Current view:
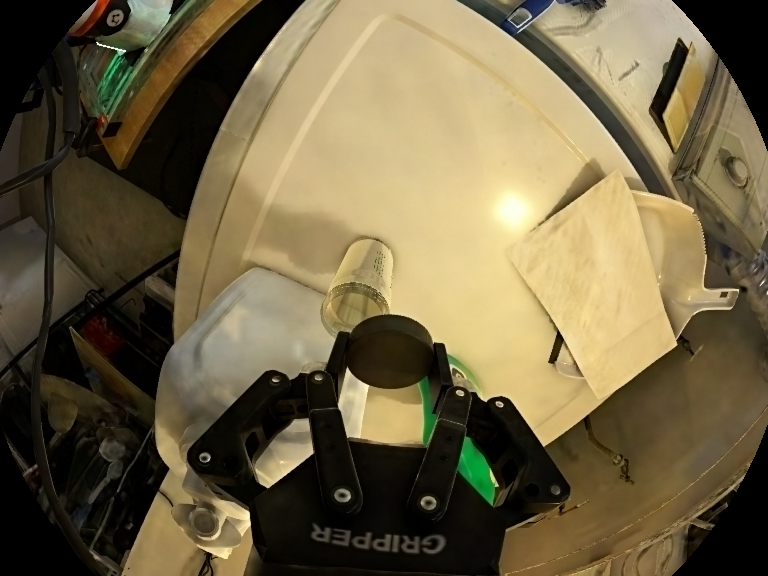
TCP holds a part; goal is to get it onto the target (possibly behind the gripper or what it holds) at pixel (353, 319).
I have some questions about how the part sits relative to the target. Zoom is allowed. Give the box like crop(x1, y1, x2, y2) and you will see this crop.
crop(290, 210, 510, 430)
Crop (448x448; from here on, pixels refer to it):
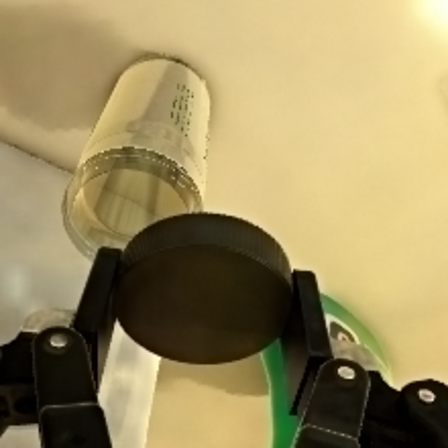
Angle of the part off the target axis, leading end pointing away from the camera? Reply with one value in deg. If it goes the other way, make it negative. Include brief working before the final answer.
If it were straight, the part would be seen about 40° from end-on
It's seen about 45° from end-on
Its rear end leans 45 - 40 = 5° away from the camera, so its leading end points towards the camera
Answer: -5
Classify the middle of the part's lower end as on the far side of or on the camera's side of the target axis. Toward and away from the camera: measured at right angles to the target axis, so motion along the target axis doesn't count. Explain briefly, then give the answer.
Leading end at (204, 279), target at (129, 223)
Gap along the axis ≈ 19.2 mm
Pushed straight on, it lands at (206, 241)
Its miss has a component of 6.5 px away from the camera
Scale that way ≈ 2.54 px/mm
Offset = 6.5 / 2.54 = 2.6 mm
Answer: far side
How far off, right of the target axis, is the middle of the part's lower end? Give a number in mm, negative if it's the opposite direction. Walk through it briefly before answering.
Leading end at (204, 279), target at (129, 223)
Gap along the axis ≈ 19.2 mm
Pushed straight on, it lands at (206, 241)
Its miss has a component of 78.4 px right
Scale that way ≈ 3.13 px/mm
Offset = 78.4 / 3.13 = 25.0 mm
Answer: 25.0
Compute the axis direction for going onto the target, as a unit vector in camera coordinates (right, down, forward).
[0.05, -0.47, 0.88]
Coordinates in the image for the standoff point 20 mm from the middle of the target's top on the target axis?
(120, 261)
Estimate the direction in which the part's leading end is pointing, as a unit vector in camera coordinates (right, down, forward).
[0.04, -0.54, 0.84]
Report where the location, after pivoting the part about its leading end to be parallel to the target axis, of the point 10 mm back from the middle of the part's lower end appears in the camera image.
(202, 302)
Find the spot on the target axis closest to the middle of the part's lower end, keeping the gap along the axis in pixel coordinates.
(120, 260)
